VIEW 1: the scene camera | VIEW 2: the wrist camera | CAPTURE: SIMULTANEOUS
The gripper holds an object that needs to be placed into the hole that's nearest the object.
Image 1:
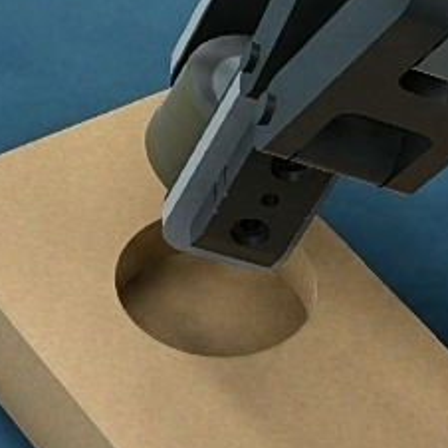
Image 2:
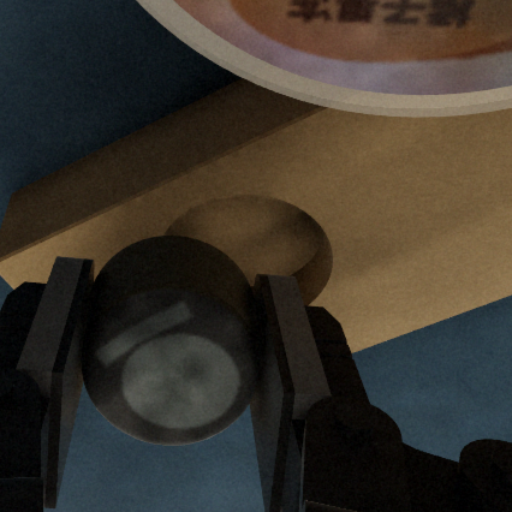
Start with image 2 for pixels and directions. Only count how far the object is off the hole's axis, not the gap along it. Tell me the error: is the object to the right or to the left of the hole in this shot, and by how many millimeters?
To the left, 13.9 millimeters
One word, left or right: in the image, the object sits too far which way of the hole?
left
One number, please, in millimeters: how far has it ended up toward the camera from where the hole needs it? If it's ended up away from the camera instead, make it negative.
+1.5 mm
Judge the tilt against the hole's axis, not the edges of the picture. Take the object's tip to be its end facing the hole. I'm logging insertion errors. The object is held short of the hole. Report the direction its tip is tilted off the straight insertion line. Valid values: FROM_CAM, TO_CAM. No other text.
FROM_CAM
